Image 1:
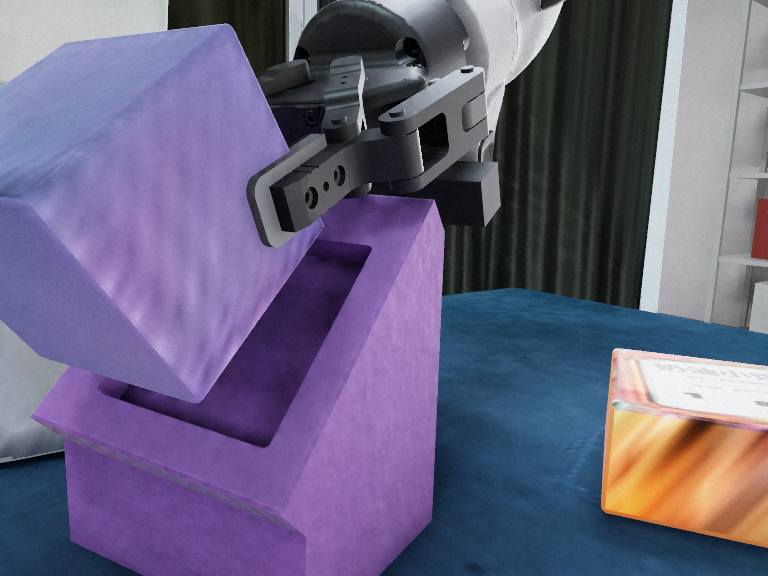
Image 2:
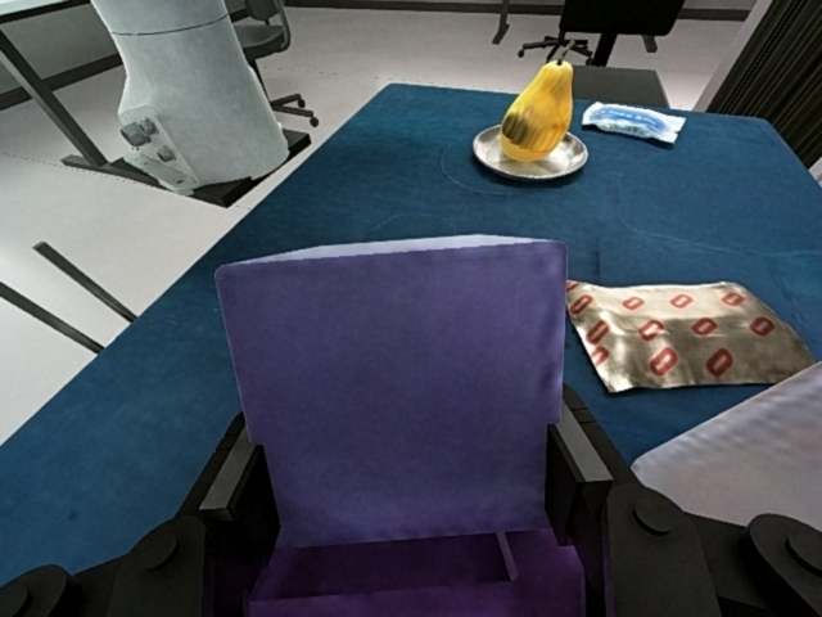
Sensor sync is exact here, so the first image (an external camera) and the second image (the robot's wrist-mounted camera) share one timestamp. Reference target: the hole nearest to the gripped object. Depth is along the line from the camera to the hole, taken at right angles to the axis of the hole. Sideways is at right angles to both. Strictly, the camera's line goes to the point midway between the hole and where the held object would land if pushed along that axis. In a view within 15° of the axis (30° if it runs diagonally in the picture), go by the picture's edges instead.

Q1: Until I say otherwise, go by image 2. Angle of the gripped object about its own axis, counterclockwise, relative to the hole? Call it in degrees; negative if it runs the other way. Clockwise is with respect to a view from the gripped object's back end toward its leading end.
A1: 0
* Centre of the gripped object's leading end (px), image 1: (187, 292)
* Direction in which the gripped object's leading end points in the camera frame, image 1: [0.27, 0.69, 0.68]
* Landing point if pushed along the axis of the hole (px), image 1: (208, 315)
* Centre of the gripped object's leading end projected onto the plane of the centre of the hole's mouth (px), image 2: (414, 478)
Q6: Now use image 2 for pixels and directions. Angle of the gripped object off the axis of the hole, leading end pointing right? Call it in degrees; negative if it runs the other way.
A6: -1
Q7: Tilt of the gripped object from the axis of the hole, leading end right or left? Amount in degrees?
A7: Left, 1°
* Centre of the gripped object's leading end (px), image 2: (411, 444)
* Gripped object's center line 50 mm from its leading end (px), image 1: (97, 166)
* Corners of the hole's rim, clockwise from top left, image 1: (213, 225), (373, 246), (267, 449), (94, 391)
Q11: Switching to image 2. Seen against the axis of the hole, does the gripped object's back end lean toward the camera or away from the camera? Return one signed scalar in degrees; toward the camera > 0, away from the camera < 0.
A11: 6
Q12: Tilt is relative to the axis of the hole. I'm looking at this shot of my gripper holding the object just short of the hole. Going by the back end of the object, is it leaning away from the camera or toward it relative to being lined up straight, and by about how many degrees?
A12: Toward the camera, 6°
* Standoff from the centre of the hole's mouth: 0.0131 m
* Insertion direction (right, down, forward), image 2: [0.10, 0.98, 0.15]
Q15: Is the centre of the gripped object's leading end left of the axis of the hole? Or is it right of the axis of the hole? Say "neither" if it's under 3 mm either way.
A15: Right
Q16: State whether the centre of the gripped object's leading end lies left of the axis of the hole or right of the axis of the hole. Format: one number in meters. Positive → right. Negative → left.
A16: 0.0116
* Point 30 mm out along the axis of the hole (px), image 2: (373, 404)
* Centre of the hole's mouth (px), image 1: (235, 318)
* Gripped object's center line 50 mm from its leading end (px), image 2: (400, 308)
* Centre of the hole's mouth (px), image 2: (382, 483)
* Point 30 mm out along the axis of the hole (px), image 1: (188, 260)
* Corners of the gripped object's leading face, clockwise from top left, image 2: (336, 398), (484, 388), (555, 534), (271, 553)
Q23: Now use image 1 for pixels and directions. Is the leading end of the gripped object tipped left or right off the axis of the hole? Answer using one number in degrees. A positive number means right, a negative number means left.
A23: -4
